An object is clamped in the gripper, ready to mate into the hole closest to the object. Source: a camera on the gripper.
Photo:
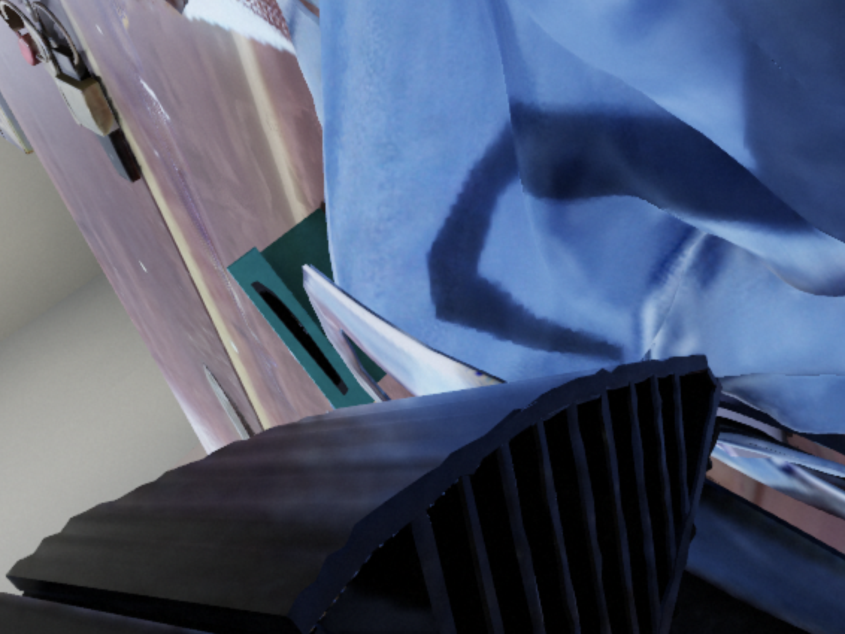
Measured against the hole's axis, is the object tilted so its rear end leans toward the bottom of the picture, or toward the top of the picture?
Down
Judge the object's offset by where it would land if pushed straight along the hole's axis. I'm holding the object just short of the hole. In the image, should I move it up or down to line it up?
up
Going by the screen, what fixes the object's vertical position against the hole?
Bring it higher
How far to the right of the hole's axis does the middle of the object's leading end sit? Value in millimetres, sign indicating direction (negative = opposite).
4.0
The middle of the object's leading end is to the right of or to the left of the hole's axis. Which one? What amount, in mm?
Right, 4.0 mm
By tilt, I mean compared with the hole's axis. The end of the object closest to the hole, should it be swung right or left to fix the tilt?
It should be swung right.
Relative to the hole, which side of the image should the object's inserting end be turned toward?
Right
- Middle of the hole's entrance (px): (302, 335)
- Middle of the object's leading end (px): (337, 346)
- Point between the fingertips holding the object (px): (634, 484)
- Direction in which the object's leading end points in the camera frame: [-0.41, -0.02, 0.91]
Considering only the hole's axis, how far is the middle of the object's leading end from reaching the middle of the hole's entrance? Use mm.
Unclear when looking along the axis: about 104 to 134 mm. A look from the side would help.
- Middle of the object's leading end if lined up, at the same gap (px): (317, 339)
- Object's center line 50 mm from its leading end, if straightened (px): (360, 353)
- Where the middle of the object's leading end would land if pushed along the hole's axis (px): (314, 339)
